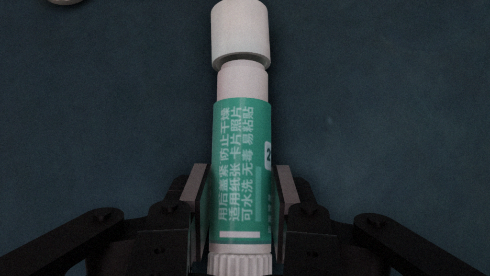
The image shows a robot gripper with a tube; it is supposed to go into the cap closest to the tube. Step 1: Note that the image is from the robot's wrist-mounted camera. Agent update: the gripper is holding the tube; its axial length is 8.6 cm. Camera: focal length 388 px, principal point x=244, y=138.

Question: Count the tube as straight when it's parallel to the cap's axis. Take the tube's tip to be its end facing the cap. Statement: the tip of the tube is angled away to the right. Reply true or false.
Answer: true
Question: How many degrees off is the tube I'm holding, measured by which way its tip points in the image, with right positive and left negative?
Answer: 3.0°
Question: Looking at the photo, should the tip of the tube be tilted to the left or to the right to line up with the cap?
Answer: To the left.
